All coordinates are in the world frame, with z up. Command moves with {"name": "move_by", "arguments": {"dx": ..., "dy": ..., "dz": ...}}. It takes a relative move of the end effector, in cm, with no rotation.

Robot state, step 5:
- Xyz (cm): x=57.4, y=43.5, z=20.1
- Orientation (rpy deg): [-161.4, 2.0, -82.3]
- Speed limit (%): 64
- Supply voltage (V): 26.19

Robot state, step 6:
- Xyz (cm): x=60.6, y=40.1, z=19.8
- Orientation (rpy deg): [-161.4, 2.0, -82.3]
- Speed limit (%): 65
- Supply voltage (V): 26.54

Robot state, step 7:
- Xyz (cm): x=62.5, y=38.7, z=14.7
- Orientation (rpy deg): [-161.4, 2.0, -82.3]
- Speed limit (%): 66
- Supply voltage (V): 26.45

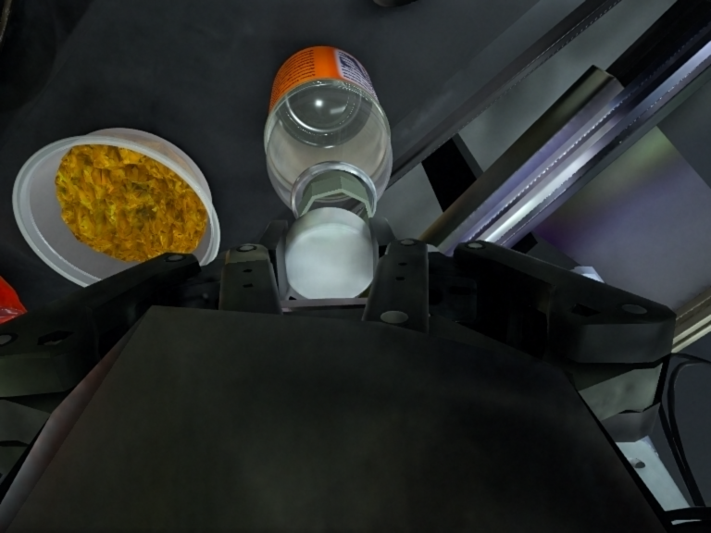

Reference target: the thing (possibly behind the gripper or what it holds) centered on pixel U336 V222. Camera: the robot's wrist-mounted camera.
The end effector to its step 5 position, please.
{"name": "move_by", "arguments": {"dx": -5.1, "dy": 4.8, "dz": 5.4}}
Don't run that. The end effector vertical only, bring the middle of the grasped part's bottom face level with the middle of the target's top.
{"name": "move_by", "arguments": {"dx": 0.0, "dy": 0.0, "dz": -0.4}}
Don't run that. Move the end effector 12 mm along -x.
{"name": "move_by", "arguments": {"dx": -1.2, "dy": 0.0, "dz": 0.0}}
